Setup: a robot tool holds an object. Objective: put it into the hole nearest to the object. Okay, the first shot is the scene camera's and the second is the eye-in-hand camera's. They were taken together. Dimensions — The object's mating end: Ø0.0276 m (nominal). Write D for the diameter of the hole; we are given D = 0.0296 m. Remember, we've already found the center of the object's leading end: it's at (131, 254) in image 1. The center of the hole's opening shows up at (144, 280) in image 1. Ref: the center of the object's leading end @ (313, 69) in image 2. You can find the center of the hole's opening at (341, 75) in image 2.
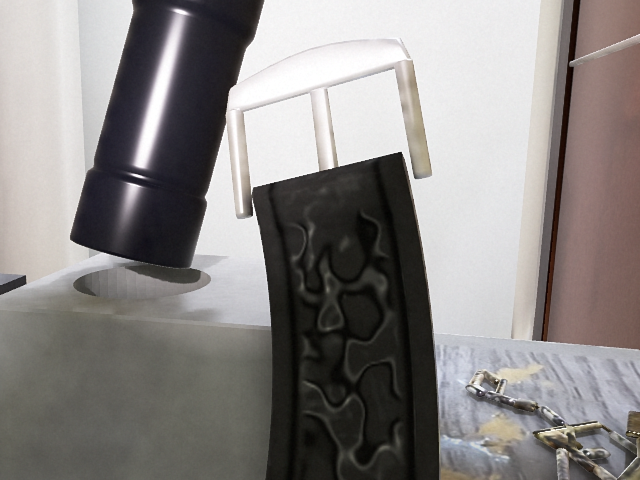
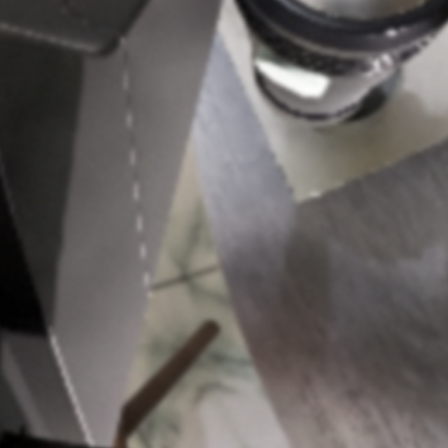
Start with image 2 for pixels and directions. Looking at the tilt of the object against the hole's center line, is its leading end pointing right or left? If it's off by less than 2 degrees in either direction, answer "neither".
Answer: Left

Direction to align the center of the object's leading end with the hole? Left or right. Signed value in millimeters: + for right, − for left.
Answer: 6.5

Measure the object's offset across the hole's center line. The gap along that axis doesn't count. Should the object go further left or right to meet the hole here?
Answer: right

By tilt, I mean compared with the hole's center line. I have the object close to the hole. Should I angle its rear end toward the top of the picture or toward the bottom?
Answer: Bottom

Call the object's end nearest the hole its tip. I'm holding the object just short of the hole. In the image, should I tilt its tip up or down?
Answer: Up

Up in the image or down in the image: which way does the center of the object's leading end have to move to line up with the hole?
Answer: Down

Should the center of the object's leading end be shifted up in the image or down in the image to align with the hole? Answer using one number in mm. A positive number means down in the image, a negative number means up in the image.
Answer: 2.2

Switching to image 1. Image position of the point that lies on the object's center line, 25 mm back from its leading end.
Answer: (159, 149)

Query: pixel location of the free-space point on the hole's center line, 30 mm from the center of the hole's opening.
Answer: (140, 144)

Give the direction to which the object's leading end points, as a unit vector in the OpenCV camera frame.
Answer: [-0.26, 0.97, 0.00]

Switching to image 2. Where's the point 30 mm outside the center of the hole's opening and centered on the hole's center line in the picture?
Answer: (339, 93)

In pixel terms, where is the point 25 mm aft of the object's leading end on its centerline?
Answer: (319, 48)

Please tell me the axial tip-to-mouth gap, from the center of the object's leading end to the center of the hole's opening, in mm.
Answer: 4.7

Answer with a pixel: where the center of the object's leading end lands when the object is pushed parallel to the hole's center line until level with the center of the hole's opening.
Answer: (314, 66)

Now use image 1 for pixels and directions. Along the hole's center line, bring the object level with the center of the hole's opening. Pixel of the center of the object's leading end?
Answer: (131, 274)
